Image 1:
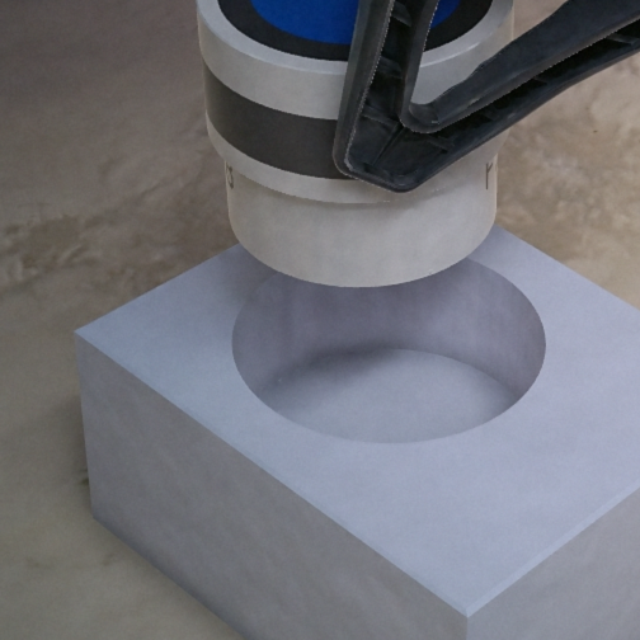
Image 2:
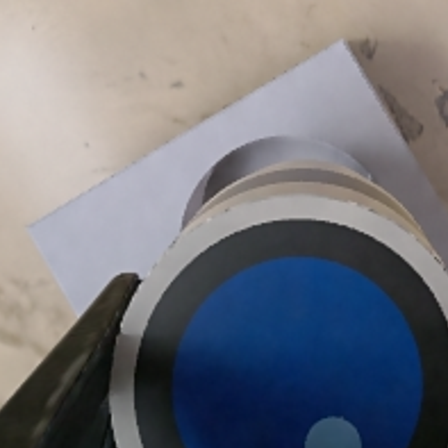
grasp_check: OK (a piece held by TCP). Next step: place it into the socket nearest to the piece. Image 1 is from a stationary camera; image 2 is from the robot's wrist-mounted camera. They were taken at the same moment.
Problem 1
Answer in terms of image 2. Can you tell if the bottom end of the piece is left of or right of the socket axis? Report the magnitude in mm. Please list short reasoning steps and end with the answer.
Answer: Leading end at (305, 267), socket at (286, 243)
Gap along the axis ≈ 27.3 mm
Pushed straight in, it lands at (308, 228)
Its miss has a component of 19.2 px right
Scale that way ≈ 3.59 px/mm
Offset = 19.2 / 3.59 = 5.3 mm
Final answer: Right, 5.3 mm

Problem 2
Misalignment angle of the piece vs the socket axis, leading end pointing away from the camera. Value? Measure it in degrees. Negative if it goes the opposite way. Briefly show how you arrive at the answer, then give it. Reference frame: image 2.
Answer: If it were straight, the piece would be seen about 22° from end-on
It's seen about 20° from end-on
Its back end leans 22 - 20 = 2° towards the camera, so its leading end points away from the camera
Final answer: 2

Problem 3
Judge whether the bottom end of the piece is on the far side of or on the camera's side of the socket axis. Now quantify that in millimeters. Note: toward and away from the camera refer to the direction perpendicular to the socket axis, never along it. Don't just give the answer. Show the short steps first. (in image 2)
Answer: Image 2: leading end at (305, 267), socket at (286, 243)
Image 1: leading end at (363, 207), socket at (390, 337)
Let g be the gap along the axis, d the offset away from image 2's camera, and s the offset to the right in image 2
s ≈ 5.4 mm
In image 2 it looks 4.5 mm out along the axis: 0.34 g + 0.94 d - 0.05 s = 4.5
In image 1 it looks 24.1 mm out along the axis: 0.77 g + 0.08 d + 0.63 s = 24.1
Solving: g = 27.4 mm, d = -4.8 mm
Final answer: Camera's side, 4.8 mm
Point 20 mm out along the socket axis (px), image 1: (392, 254)
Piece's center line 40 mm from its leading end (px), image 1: (357, 20)
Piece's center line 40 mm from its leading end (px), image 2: (299, 361)
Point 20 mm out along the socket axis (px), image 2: (281, 272)
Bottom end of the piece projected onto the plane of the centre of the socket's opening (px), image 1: (362, 321)
